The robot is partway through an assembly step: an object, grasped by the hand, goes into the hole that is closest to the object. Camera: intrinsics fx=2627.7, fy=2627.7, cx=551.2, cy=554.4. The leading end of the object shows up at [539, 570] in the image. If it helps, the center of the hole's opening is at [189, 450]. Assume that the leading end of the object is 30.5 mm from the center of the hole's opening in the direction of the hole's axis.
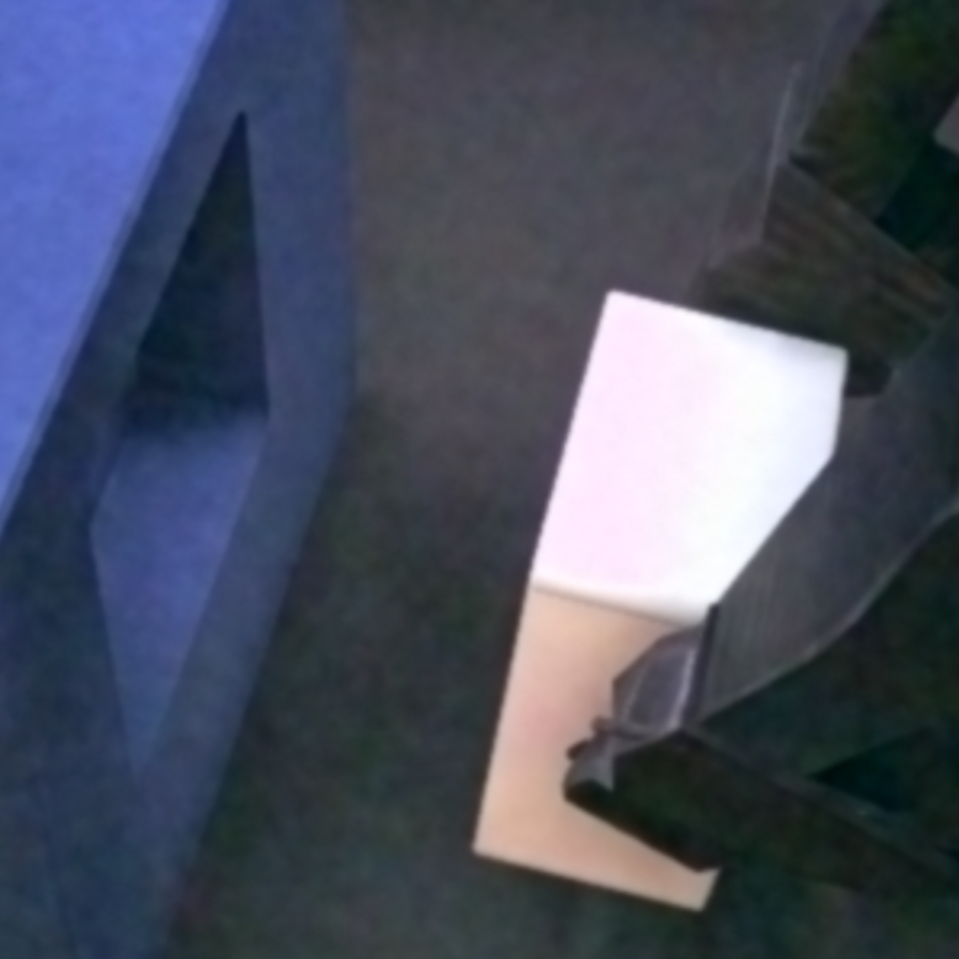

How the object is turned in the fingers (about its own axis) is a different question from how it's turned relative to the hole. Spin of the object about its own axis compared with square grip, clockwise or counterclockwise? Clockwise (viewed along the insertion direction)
clockwise
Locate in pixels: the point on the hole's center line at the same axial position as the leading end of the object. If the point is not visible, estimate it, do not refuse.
[540, 518]
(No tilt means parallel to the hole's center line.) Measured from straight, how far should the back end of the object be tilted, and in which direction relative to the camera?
4.2°, toward the camera
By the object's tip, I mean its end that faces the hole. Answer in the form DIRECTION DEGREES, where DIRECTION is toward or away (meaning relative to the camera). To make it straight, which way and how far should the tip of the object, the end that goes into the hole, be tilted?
away 4.2
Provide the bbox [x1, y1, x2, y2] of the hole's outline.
[81, 91, 270, 795]
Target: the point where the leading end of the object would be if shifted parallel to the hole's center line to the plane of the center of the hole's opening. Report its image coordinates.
[199, 504]
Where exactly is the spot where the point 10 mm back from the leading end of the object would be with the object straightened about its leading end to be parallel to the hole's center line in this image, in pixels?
[653, 592]
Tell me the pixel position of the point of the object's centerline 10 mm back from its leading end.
[652, 597]
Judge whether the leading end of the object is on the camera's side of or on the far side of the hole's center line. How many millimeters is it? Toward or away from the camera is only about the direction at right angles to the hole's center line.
far side, 7.4 mm
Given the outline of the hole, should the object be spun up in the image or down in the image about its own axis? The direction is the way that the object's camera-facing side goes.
down
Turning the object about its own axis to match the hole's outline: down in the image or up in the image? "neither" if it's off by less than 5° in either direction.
down
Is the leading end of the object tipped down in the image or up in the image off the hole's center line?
up
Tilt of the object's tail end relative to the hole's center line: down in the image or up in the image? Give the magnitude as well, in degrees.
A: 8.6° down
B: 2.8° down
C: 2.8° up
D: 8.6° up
B
